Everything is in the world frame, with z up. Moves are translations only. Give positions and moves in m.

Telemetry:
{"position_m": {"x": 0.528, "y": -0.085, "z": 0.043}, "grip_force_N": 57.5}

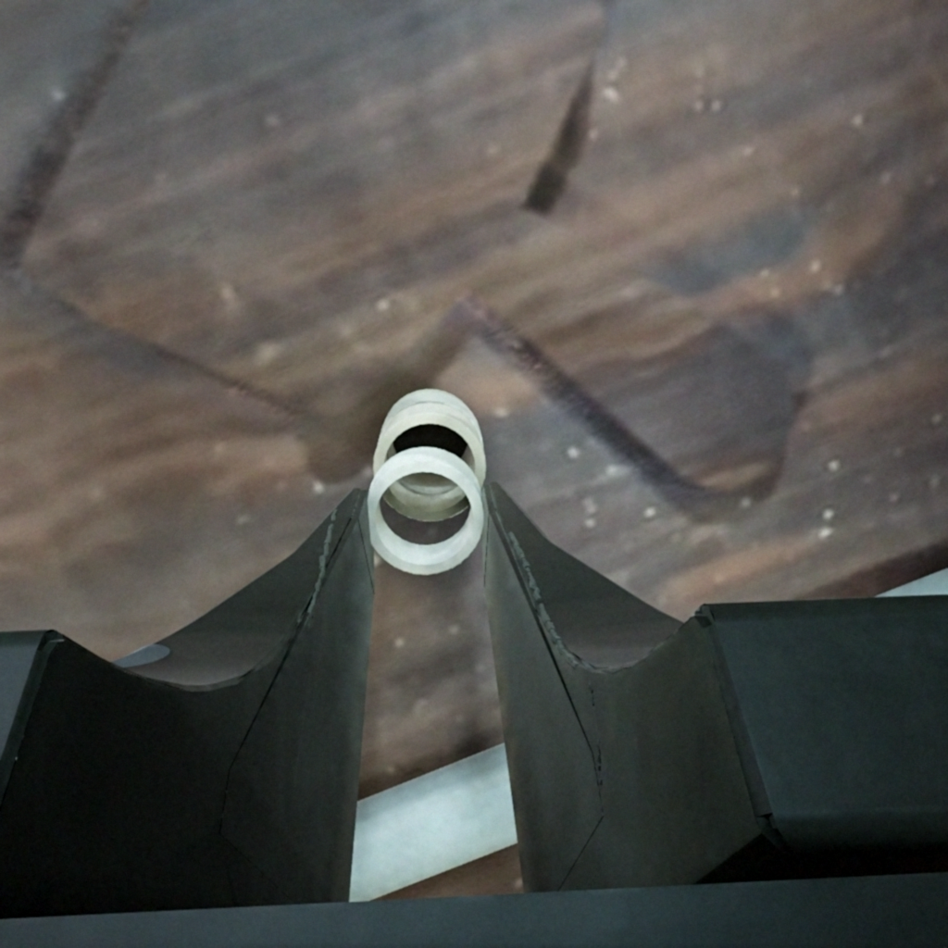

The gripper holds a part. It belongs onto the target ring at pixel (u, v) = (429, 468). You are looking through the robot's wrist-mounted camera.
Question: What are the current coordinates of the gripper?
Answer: {"x": 0.528, "y": -0.085, "z": 0.043}
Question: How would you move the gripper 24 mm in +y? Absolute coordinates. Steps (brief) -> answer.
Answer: Now at {"x": 0.528, "y": -0.085, "z": 0.043}
Move by {"x": 0.000, "y": 0.024, "z": 0.000}
x: 0.528 + 0.000 = 0.528
y: -0.085 + 0.024 = -0.061
z: 0.043 + 0.000 = 0.043
Final answer: {"x": 0.528, "y": -0.061, "z": 0.043}
